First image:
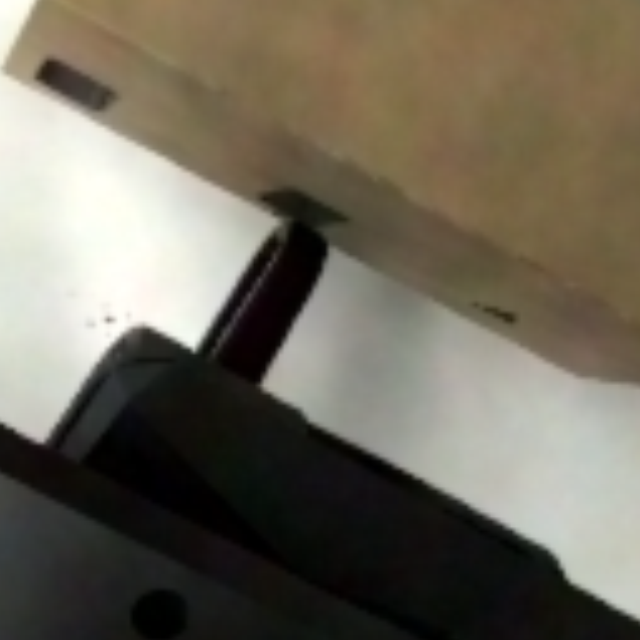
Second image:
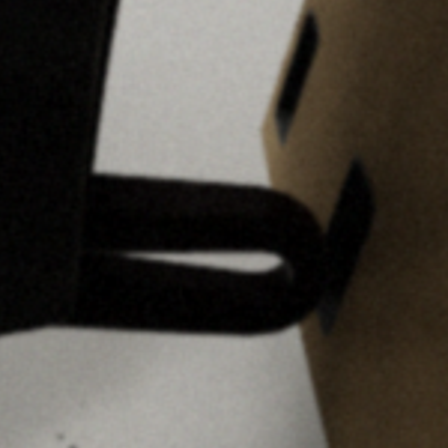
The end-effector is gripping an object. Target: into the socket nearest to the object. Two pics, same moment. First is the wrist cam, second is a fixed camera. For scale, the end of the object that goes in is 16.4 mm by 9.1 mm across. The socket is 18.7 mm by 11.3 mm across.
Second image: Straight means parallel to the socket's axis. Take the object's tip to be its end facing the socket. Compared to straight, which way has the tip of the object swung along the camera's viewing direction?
Toward the camera
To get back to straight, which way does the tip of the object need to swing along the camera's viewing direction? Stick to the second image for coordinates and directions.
Away from the camera
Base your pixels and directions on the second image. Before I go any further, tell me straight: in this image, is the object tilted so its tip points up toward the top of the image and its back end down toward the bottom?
Yes
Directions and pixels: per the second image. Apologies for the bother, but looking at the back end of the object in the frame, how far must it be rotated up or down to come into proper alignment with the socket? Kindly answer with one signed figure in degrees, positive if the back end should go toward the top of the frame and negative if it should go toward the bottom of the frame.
+4°
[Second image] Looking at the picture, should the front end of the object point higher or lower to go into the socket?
lower
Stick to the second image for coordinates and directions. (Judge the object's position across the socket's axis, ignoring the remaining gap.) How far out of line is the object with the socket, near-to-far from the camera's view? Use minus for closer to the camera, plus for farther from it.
-2 mm
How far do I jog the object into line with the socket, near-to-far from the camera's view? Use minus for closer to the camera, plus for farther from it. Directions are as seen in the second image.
+2 mm
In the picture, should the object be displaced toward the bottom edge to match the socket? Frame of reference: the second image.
No
